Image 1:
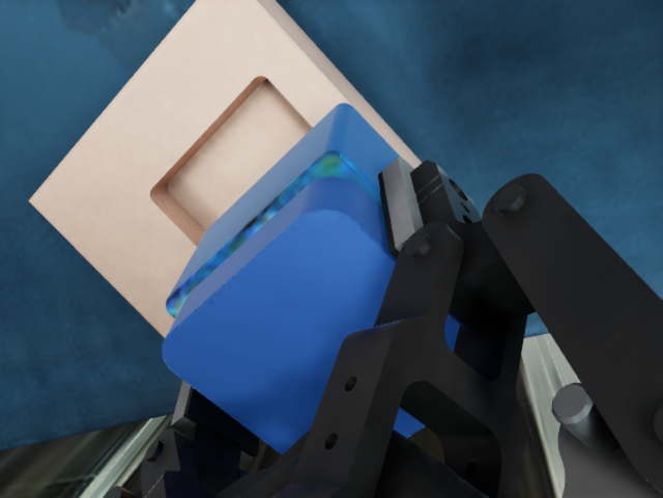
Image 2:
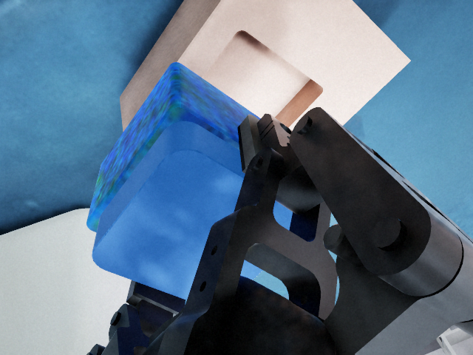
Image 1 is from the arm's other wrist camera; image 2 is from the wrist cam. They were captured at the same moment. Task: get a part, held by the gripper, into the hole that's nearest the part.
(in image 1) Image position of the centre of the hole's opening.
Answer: [262, 201]
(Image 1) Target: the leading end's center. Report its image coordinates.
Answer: [342, 240]
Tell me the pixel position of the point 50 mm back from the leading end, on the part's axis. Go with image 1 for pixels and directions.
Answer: [329, 334]
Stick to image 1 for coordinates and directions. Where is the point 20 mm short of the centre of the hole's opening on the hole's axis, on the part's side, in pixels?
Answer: [246, 214]
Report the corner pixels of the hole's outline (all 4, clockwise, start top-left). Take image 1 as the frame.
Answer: [260, 71], [387, 209], [264, 316], [146, 194]
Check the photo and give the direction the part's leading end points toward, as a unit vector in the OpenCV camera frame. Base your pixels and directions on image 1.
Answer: [0.08, -0.48, 0.88]
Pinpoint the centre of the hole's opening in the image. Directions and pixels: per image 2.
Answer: [246, 108]
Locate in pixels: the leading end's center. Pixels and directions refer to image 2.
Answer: [193, 151]
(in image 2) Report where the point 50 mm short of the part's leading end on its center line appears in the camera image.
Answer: [200, 221]
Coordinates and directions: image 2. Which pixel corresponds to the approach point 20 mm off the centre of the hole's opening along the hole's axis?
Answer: [257, 130]
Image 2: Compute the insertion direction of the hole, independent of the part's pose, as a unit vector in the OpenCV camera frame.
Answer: [-0.26, -0.70, 0.66]
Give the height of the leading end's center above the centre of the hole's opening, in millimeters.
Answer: 28.5 mm
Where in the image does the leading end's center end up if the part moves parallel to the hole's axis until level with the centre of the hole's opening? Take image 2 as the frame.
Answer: [183, 116]
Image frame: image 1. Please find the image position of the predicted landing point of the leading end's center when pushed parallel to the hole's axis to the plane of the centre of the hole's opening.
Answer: [354, 218]
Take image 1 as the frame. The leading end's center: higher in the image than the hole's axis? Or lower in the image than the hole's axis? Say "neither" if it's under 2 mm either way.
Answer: Lower
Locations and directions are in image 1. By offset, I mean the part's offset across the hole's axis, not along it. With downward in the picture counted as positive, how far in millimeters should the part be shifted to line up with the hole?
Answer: -5.0 mm
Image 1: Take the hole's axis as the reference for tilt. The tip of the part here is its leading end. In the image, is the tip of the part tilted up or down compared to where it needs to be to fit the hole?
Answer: up
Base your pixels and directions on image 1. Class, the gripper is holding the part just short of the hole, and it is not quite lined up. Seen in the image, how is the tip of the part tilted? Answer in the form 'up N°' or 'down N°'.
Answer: up 11°
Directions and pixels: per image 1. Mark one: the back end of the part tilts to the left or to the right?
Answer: right
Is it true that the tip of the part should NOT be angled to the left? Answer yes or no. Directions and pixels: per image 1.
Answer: yes
